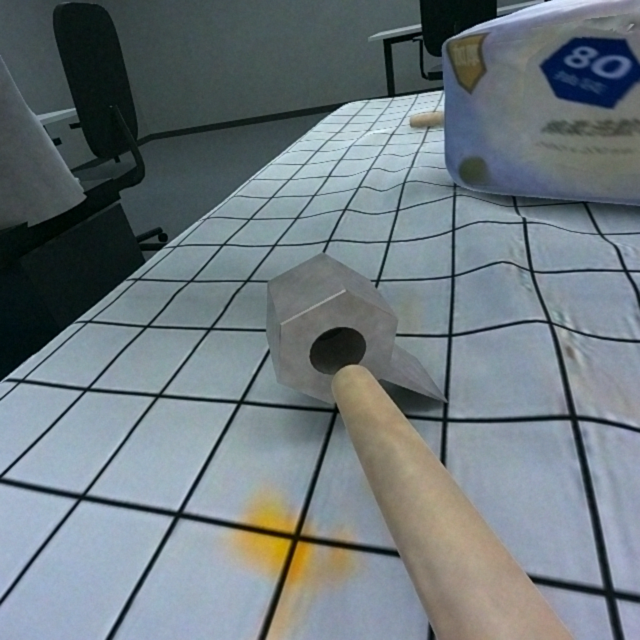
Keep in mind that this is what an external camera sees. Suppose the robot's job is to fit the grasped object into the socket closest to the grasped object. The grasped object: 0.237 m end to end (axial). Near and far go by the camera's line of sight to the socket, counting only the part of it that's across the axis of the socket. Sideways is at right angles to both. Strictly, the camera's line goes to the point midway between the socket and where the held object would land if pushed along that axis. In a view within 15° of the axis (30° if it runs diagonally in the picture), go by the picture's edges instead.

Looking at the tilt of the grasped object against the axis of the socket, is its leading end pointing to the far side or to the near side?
Far side
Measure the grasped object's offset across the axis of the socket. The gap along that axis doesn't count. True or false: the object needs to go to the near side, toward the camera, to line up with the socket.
True
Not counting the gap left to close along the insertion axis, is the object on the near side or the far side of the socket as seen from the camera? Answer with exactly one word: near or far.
far
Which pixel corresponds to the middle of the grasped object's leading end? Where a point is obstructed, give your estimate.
(351, 382)
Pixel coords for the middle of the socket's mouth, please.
(338, 352)
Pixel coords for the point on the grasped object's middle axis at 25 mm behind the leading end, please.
(377, 430)
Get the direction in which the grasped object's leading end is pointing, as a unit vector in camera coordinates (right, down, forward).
[-0.17, -0.29, 0.94]
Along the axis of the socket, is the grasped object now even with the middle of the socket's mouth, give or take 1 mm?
No
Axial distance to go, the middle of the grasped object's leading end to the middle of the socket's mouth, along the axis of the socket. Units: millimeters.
12.6 mm
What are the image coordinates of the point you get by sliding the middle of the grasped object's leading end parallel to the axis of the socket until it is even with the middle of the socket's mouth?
(339, 356)
